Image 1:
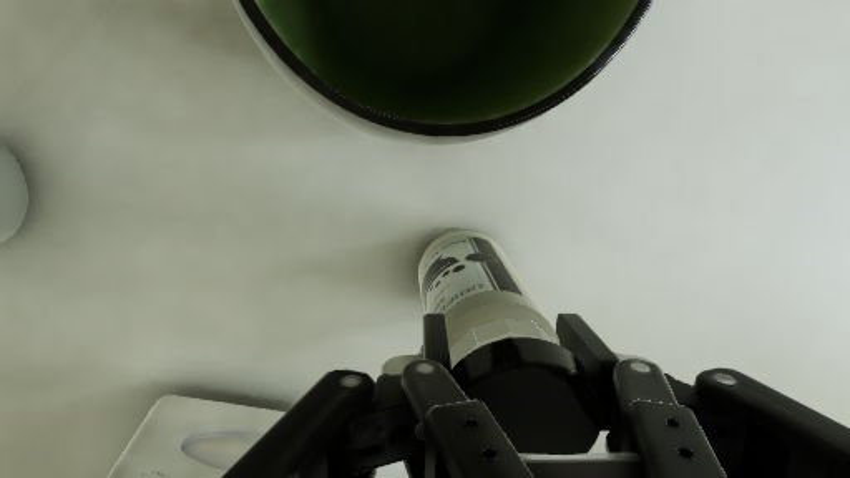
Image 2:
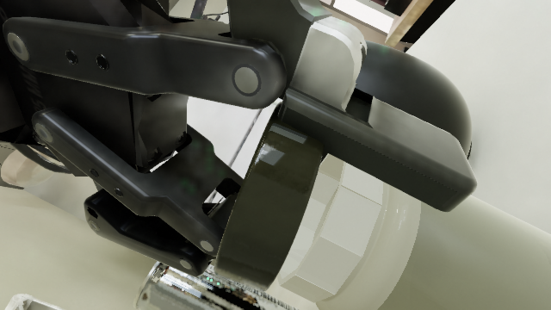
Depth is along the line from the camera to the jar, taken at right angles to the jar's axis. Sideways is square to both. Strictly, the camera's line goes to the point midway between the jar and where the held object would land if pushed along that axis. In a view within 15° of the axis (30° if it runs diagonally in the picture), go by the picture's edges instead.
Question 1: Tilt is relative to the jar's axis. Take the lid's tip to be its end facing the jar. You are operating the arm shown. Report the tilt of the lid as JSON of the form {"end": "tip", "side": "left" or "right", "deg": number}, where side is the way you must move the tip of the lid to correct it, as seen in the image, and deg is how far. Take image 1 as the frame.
{"end": "tip", "side": "left", "deg": 5}
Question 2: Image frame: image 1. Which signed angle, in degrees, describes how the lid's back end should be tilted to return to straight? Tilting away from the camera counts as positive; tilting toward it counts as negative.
-2°
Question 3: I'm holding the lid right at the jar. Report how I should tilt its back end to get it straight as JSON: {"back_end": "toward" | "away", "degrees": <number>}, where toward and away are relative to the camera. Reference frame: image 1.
{"back_end": "toward", "degrees": 2}
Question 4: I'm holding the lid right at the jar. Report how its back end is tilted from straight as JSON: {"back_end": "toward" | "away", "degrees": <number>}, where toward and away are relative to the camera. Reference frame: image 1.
{"back_end": "away", "degrees": 2}
